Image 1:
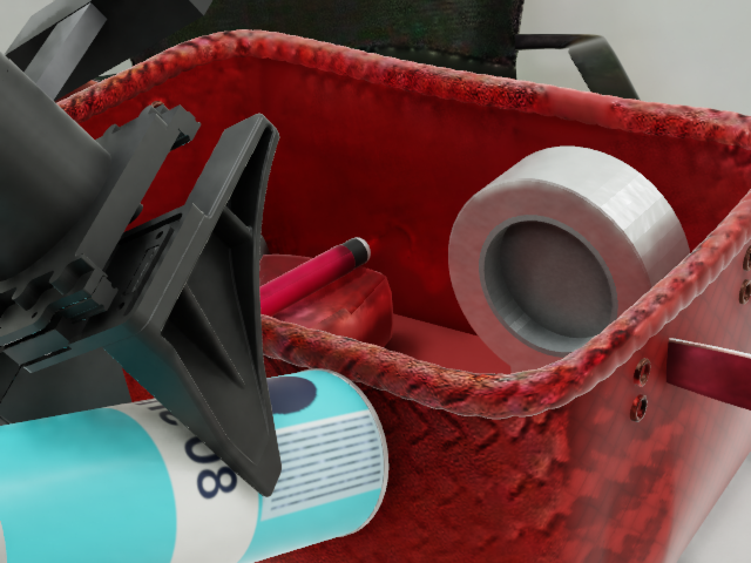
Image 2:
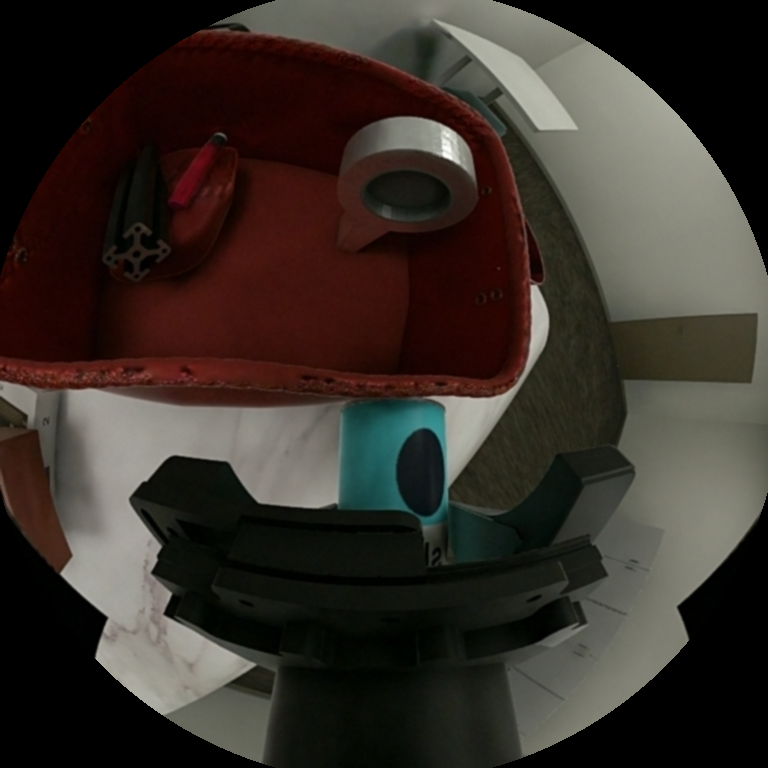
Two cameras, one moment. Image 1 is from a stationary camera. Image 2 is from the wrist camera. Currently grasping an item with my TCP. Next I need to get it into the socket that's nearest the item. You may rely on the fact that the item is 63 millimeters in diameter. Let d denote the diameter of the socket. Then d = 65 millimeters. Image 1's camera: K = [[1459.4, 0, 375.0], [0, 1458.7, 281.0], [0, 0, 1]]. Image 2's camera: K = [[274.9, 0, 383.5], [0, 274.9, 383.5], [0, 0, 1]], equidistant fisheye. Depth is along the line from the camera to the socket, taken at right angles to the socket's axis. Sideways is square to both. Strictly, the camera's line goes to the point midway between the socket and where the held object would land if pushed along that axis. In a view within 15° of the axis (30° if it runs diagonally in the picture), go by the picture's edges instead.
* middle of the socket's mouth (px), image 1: (546, 287)
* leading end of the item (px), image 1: (325, 452)
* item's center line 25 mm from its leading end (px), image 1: (277, 463)
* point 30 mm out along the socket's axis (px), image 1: (512, 317)
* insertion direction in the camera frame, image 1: [0.58, -0.43, 0.70]
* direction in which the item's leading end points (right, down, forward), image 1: [0.67, -0.08, 0.74]
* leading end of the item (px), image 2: (393, 411)
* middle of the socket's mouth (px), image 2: (407, 198)
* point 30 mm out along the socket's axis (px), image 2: (406, 230)
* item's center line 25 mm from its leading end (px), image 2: (393, 452)
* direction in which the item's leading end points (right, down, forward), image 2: [0.01, -0.94, 0.35]
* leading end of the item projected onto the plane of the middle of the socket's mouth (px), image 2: (402, 192)
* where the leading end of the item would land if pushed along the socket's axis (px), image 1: (532, 275)
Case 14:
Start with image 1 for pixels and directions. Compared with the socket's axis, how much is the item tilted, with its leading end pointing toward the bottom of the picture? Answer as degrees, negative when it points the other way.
19
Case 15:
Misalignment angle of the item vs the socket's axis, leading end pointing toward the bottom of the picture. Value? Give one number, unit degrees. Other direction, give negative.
19
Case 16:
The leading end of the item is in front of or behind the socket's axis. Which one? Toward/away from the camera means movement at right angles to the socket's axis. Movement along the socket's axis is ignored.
behind
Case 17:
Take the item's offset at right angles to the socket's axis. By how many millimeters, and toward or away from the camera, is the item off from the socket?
1.2 mm away from the camera.
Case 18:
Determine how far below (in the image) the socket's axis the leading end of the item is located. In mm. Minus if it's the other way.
-8.1
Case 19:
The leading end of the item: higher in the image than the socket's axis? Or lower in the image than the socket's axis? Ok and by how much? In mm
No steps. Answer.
higher, 8.1 mm
